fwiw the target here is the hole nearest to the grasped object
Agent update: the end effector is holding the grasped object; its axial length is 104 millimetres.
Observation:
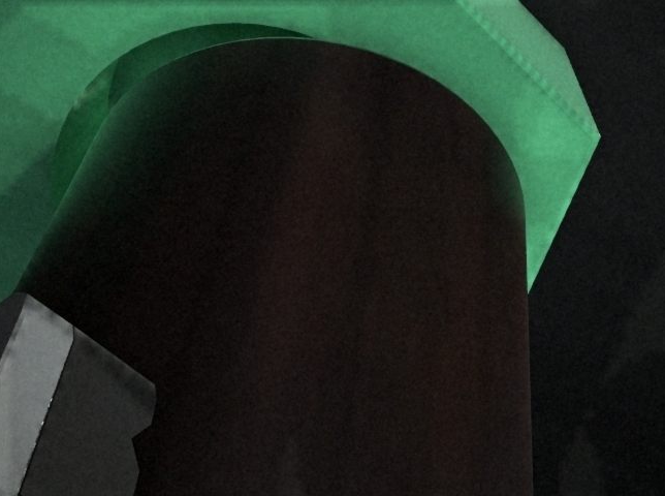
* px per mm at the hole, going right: 4.7
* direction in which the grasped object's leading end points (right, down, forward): [0.16, -0.73, 0.67]
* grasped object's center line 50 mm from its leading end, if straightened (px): [255, 409]
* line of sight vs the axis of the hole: 34 degrees
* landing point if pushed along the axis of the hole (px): [308, 186]
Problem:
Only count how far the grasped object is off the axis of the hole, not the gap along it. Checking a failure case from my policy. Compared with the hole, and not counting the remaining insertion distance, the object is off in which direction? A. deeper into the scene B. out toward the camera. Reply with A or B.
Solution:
B
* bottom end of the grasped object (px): [300, 222]
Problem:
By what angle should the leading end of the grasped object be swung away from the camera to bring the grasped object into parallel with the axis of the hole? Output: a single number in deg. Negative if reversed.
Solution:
+14
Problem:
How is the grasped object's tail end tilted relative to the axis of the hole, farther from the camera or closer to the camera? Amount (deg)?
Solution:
farther, 14 degrees
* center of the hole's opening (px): [243, 218]
